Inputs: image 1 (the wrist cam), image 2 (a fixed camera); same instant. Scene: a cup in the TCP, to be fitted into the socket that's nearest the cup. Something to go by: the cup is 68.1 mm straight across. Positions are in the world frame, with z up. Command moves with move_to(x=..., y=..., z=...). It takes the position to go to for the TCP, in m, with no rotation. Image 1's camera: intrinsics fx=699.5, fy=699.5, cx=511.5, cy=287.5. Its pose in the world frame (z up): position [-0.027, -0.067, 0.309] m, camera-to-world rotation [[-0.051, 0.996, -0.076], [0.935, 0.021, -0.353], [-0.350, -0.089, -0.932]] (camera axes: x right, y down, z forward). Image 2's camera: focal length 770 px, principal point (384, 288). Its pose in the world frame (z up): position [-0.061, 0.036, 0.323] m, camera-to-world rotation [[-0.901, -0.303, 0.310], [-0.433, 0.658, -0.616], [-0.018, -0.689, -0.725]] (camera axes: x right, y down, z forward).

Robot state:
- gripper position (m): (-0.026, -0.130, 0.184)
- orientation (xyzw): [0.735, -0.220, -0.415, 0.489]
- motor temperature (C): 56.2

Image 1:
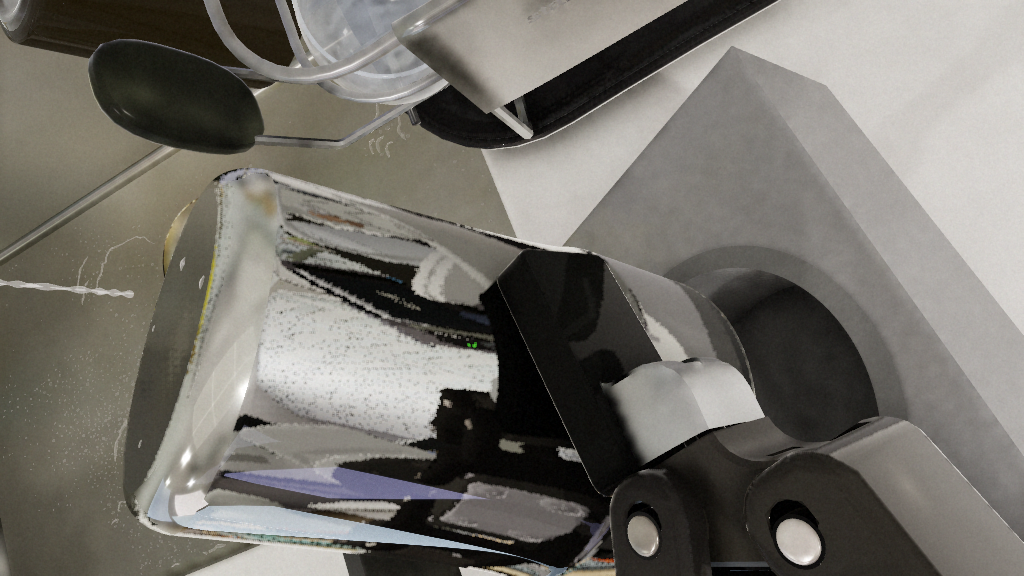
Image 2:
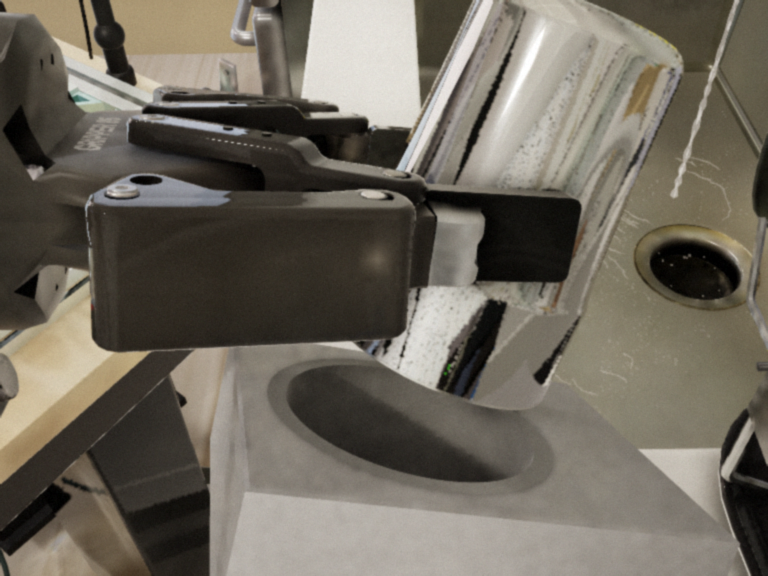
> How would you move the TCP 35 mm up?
move_to(x=-0.026, y=-0.130, z=0.219)

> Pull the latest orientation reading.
[0.735, -0.220, -0.415, 0.489]

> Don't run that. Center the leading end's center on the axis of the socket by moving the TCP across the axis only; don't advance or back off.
move_to(x=-0.027, y=-0.120, z=0.191)
